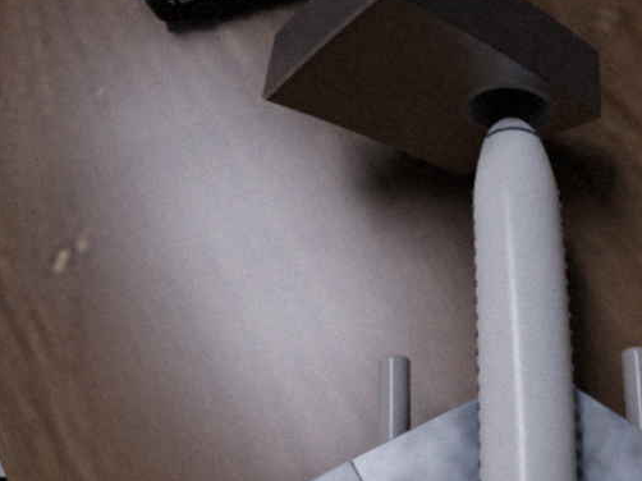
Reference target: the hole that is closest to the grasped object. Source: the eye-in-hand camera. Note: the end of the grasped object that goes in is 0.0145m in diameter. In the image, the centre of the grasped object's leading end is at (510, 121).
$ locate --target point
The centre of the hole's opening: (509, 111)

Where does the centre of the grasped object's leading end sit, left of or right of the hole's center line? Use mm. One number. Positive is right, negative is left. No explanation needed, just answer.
0
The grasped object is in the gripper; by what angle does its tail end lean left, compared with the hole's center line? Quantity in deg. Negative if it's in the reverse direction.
-5.1
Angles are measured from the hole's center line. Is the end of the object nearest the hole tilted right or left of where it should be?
left
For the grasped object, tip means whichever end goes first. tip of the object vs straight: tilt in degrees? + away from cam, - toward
+5.8°
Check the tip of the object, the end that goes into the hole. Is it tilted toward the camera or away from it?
Away from it
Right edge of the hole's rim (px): (551, 113)
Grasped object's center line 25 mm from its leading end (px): (519, 226)
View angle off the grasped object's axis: 50.4 degrees
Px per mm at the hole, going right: 5.2
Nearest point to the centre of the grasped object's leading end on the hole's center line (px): (509, 121)
